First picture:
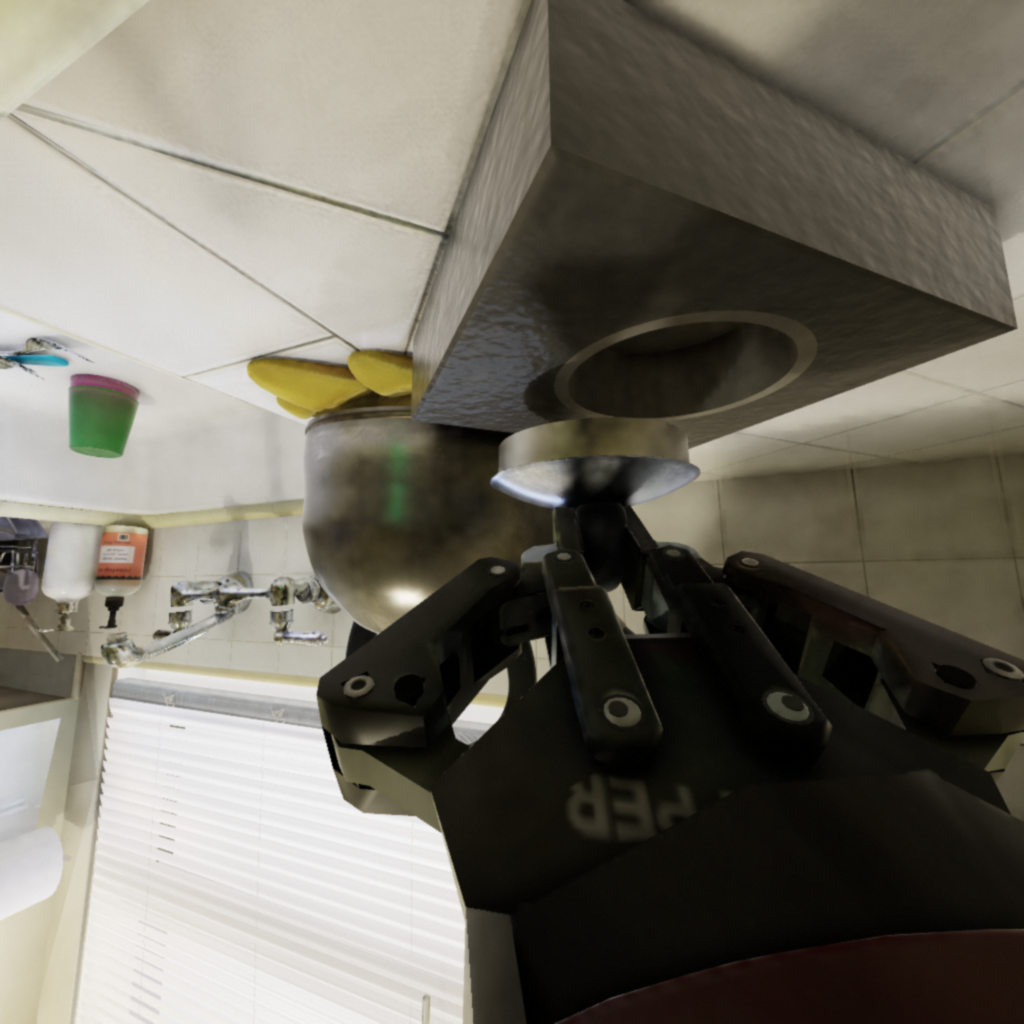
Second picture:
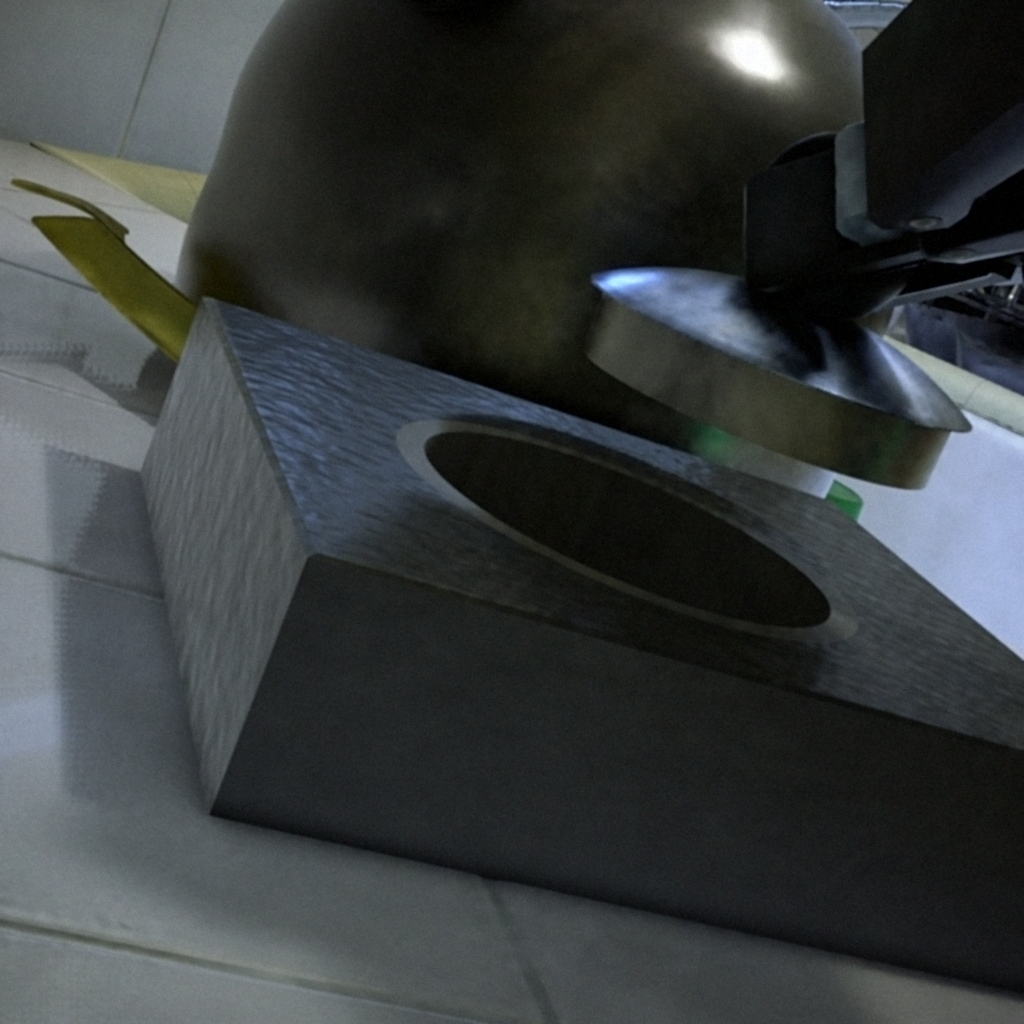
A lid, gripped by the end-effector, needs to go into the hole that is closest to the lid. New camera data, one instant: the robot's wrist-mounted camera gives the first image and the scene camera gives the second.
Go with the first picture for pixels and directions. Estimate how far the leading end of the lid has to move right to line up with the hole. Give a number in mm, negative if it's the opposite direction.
31
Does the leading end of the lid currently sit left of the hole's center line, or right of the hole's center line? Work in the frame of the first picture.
Left
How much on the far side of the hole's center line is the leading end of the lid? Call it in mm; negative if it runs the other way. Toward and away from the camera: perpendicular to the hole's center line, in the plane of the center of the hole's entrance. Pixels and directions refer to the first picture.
1
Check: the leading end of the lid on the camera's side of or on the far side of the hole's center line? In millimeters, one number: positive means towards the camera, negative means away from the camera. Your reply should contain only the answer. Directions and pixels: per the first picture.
-1
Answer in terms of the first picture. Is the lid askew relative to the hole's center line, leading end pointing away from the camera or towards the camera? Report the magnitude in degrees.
Towards, 1 degree
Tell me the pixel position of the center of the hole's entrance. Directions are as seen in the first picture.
(673, 381)
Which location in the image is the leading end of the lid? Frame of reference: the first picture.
(589, 448)
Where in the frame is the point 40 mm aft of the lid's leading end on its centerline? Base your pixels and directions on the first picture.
(593, 555)
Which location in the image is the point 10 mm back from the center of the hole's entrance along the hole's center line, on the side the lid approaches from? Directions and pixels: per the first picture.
(675, 407)
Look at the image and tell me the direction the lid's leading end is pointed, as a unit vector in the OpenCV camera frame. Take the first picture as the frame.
[-0.01, -0.99, 0.13]
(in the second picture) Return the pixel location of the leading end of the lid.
(753, 413)
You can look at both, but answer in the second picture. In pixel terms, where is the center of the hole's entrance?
(628, 523)
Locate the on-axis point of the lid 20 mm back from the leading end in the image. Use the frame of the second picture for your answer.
(795, 312)
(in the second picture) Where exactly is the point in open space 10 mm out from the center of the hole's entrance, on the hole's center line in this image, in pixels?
(650, 471)
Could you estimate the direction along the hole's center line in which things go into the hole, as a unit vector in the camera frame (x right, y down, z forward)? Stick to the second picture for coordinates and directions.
[-0.37, 0.90, 0.24]
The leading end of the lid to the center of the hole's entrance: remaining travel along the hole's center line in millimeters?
22 mm
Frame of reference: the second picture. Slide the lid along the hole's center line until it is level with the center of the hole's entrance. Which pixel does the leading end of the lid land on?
(706, 520)
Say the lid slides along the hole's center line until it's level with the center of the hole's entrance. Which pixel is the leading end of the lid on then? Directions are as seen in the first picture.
(588, 391)
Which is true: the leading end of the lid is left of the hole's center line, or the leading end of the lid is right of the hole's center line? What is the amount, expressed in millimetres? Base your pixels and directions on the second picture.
Right, 13 mm
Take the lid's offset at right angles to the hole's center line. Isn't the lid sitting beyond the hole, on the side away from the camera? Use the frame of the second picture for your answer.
Yes
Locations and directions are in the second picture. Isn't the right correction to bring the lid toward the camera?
Yes
